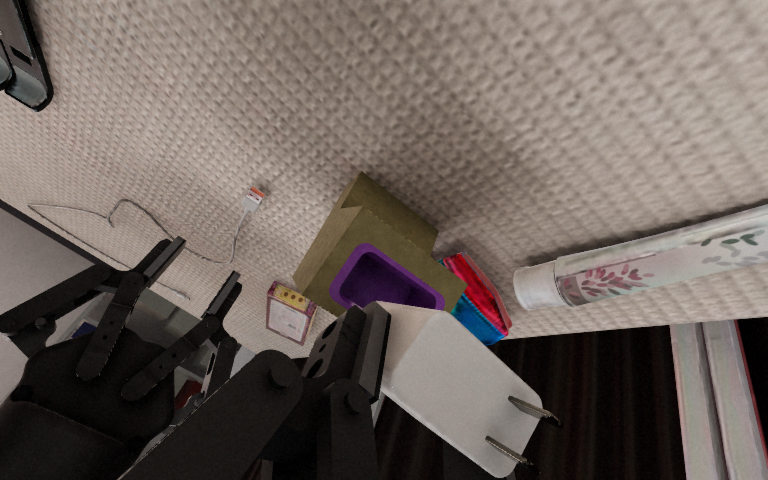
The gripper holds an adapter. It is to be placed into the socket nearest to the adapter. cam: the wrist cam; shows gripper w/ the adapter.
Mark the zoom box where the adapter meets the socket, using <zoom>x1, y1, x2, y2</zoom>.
<zoom>220, 60, 640, 480</zoom>
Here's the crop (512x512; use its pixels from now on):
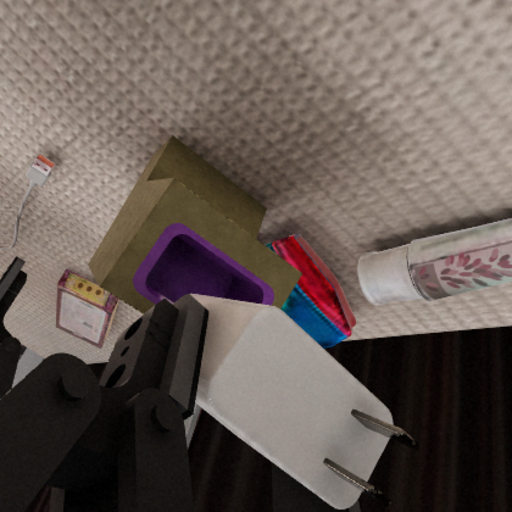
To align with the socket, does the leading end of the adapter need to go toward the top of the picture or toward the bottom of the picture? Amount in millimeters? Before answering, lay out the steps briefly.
Leading end at (218, 366), socket at (207, 289)
Gap along the axis ≈ 49.0 mm
Pushed straight in, it lands at (178, 325)
Its miss has a component of 33.8 px toward the bottom of the picture
Scale that way ≈ 2.34 px/mm
Offset = 33.8 / 2.34 = 14.4 mm
Answer: 14.4 mm up
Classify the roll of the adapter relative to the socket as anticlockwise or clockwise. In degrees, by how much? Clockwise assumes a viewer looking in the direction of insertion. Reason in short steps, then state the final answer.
Across its leading end, its midline runs from (193, 401) to (241, 332)
Matched to the socket, that would run from (197, 404) to (237, 329)
So it's rolled about 7° clockwise
Answer: 7° clockwise
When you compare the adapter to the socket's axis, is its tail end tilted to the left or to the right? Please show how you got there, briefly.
Leading end at (218, 366)
50 mm back along its center line: (311, 410)
If it were straight, that would be at (295, 445)
The difference has a component of 17.2 px to the right
At about 4.06 px/mm, that's 17.2 / 4.06 = 4.2 mm
Its tail end leans asin(4.2 / 50) = 5° that way, so its leading end points to the left
Answer: Right
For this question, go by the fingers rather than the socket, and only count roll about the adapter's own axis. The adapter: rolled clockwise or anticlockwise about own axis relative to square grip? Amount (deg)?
0°
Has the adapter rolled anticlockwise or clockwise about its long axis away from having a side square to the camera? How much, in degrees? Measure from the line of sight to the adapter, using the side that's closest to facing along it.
13° clockwise
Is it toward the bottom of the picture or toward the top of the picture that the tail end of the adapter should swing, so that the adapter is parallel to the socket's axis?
Down
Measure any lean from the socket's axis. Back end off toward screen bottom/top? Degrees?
Toward screen top, 8°
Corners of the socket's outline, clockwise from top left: (178, 228), (268, 292), (233, 346), (139, 286)
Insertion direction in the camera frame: [-0.30, -0.05, 0.95]
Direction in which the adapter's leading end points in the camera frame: [-0.38, 0.09, 0.92]
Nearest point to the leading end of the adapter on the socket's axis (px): (254, 318)
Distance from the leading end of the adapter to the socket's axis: 19.3 mm
